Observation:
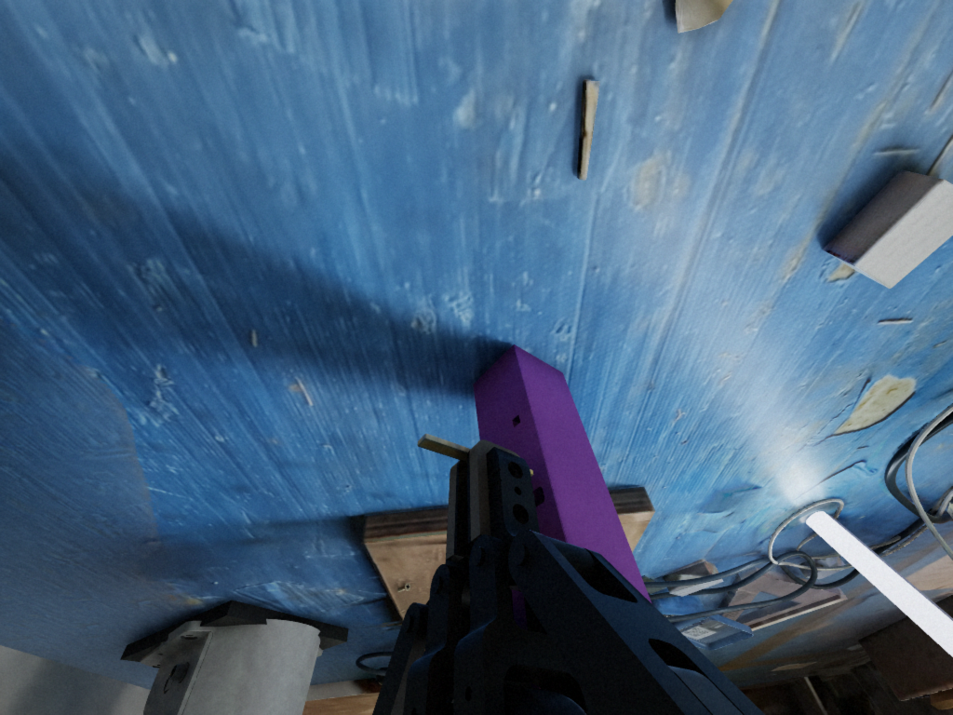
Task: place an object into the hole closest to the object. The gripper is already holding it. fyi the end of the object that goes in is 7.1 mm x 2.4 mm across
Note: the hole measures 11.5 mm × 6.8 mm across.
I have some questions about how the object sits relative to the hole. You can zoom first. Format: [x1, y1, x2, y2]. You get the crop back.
[480, 420, 600, 540]
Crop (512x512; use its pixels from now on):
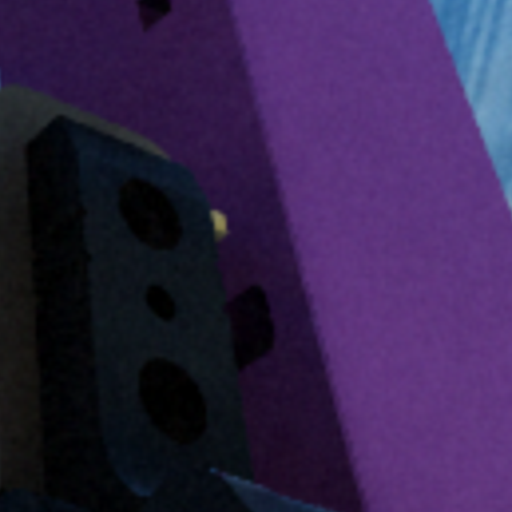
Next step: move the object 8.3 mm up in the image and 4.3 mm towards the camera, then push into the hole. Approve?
Not yet. That move goes the wrong way. Swing the object's back end 4° towards the camera, pivoting on its leading end. Turn it 9° counterclockwise, as seen from its back end. Shift the object 8.3 mm down in the image and 4.3 mm towards the camera. Then push it straight in.
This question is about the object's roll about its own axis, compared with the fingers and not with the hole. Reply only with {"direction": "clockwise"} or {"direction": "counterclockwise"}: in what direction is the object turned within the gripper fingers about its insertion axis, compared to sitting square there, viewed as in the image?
{"direction": "clockwise"}
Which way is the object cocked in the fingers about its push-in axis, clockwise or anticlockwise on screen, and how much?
clockwise, 8°
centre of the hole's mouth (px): [228, 339]
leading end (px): [212, 239]
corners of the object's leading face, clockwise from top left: [188, 240], [234, 215], [236, 238], [190, 263]
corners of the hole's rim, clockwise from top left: [181, 334], [261, 278], [278, 345], [194, 400]
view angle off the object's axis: 52°
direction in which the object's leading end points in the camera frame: [0.83, 0.38, 0.41]
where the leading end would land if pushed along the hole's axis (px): [224, 244]
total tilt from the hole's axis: 4°
